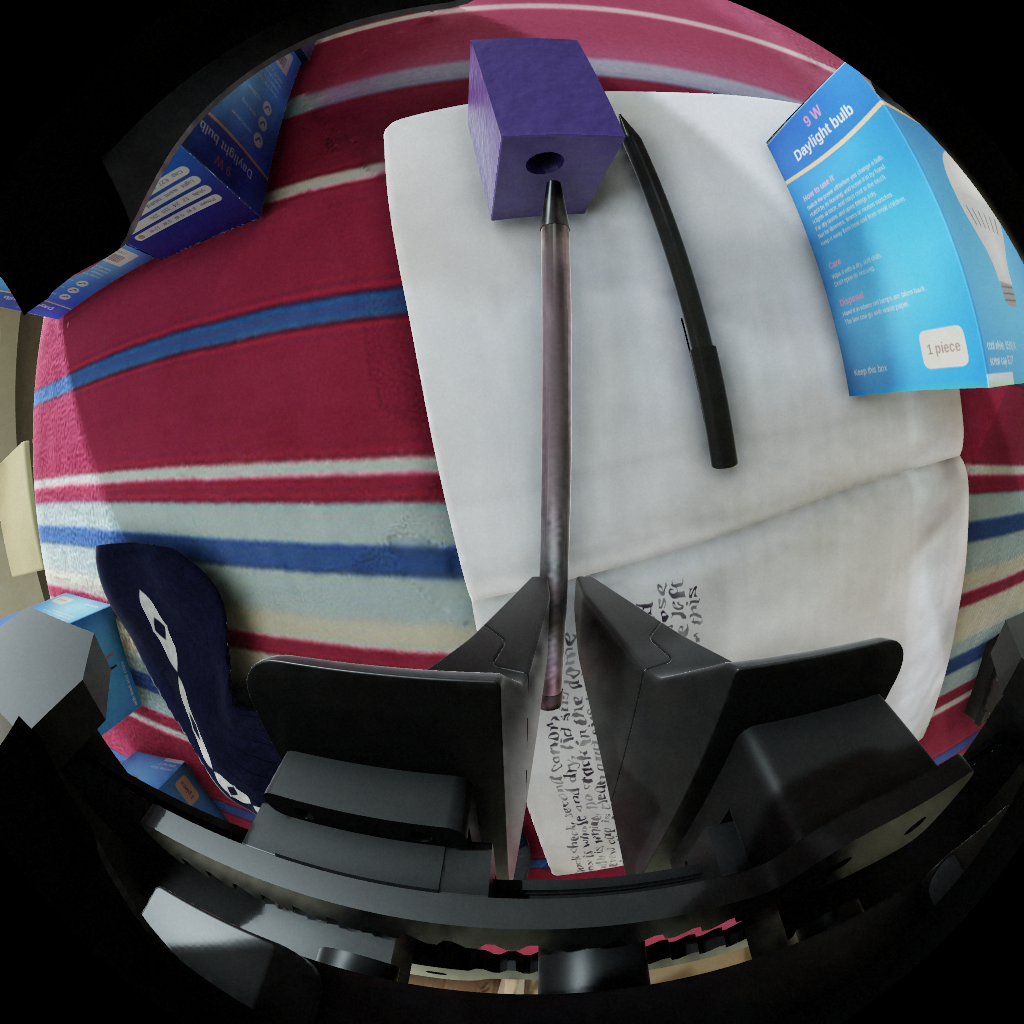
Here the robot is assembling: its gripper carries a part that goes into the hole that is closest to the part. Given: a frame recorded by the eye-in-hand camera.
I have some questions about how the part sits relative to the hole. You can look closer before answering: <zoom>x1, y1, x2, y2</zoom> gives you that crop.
<zoom>460, 120, 640, 300</zoom>
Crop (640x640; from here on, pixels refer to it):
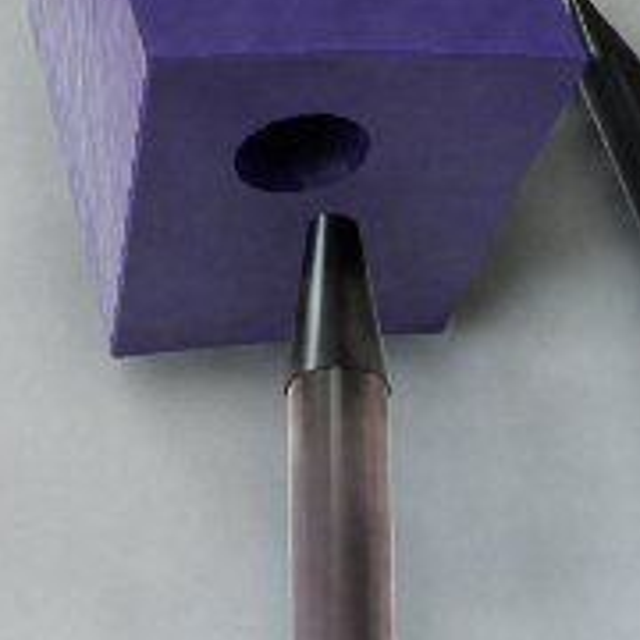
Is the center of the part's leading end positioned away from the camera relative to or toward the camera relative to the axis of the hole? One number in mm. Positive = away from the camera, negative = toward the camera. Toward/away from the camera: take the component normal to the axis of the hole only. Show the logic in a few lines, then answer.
Leading end at (332, 218), hole at (302, 154)
Gap along the axis ≈ 3.0 mm
Pushed straight in, it lands at (323, 190)
Its miss has a component of 39.9 px away from the camera
Scale that way ≈ 7.05 px/mm
Offset = 39.9 / 7.05 = 5.7 mm
Answer: 5.7
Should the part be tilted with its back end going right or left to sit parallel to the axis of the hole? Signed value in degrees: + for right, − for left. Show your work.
Leading end at (332, 218)
30 mm back along its center line: (341, 540)
If it were straight, that would be at (423, 536)
The difference has a component of 80.5 px left
At about 13.77 px/mm, that's 80.5 / 13.77 = 5.8 mm
Its back end leans asin(5.8 / 30) = 11° that way, so its leading end points right
Answer: 11
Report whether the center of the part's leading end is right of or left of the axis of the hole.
Right
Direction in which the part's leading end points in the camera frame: [0.01, -0.99, -0.16]
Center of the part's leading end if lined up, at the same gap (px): (311, 182)
